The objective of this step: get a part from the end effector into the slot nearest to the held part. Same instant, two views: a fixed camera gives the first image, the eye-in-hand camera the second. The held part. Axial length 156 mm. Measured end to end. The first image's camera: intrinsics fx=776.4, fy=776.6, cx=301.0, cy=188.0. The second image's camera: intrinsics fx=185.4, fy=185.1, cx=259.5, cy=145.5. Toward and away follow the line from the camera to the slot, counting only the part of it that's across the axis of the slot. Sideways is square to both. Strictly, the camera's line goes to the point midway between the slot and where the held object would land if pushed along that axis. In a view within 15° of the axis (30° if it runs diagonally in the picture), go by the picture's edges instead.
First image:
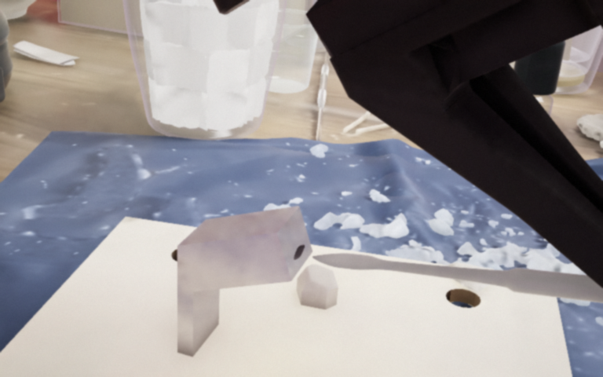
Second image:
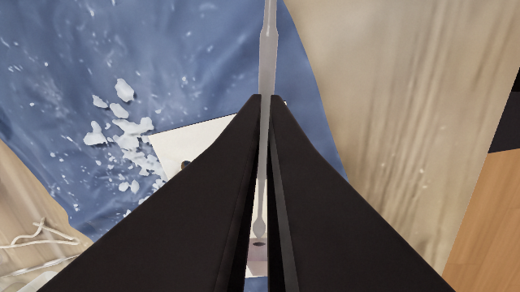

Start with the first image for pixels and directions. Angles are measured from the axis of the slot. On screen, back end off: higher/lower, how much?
Lower, 12°
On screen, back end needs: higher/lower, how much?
Higher, 12°
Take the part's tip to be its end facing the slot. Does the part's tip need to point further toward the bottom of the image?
Yes
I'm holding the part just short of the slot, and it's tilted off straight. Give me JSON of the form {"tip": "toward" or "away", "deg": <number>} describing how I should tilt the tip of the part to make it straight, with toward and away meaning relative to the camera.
{"tip": "toward", "deg": 5}
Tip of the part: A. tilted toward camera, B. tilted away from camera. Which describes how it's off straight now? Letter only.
B
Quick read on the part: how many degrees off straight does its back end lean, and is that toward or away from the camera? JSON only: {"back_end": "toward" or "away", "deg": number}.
{"back_end": "toward", "deg": 5}
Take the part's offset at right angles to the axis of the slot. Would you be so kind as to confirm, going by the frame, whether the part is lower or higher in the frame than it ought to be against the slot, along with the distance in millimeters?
Lower, 2 mm
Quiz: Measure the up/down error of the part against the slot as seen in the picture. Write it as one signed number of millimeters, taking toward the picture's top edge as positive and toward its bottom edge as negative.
-2 mm
